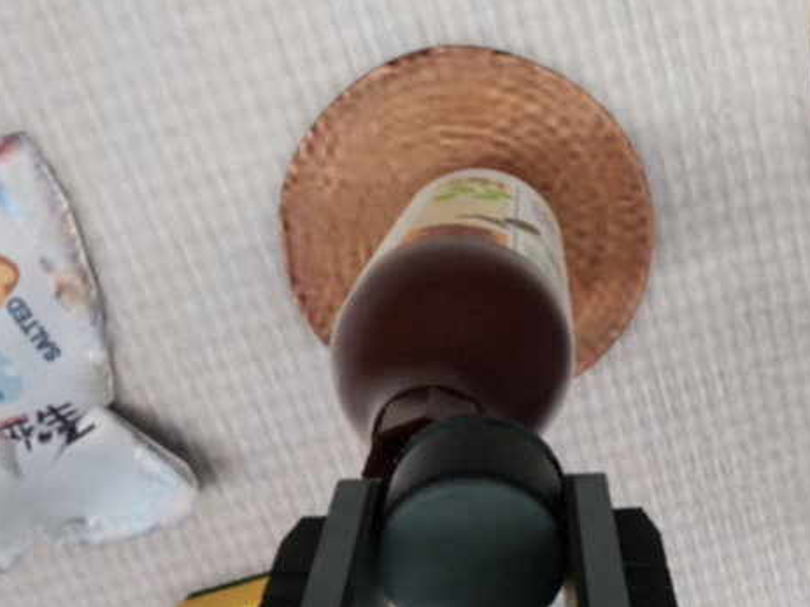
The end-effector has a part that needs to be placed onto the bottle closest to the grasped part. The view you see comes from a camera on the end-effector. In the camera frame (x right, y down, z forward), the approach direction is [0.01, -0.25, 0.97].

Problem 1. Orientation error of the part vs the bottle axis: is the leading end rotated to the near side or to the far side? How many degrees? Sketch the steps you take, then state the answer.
If it were straight, the part would be seen about 32° from end-on
It's seen about 33° from end-on
Its back end leans 33 - 32 = 1° to the far side, so its leading end points to the near side
=> near side, 1°
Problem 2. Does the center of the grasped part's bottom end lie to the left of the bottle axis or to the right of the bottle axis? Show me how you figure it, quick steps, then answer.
Leading end at (477, 494), bottle at (425, 474)
Gap along the axis ≈ 14.3 mm
Pushed straight on, it lands at (482, 451)
Its miss has a component of 51.8 px right
Scale that way ≈ 5.4 px/mm
Offset = 51.8 / 5.4 = 9.6 mm
=> right
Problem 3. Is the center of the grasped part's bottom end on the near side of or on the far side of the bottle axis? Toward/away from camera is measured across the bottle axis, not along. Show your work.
Leading end at (477, 494), bottle at (425, 474)
Gap along the axis ≈ 14.3 mm
Pushed straight on, it lands at (482, 451)
Its miss has a component of 32.4 px to the near side
Scale that way ≈ 4.85 px/mm
Offset = 32.4 / 4.85 = 6.7 mm
=> near side
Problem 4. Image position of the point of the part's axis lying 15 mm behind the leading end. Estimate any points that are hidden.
(472, 551)
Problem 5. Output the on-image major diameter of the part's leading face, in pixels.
178 px
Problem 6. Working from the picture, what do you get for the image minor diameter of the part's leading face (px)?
156 px
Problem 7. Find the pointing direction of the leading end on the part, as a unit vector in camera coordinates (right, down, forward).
[-0.01, -0.27, 0.96]
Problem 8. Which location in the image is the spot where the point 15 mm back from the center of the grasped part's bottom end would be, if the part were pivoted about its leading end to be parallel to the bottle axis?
(470, 550)
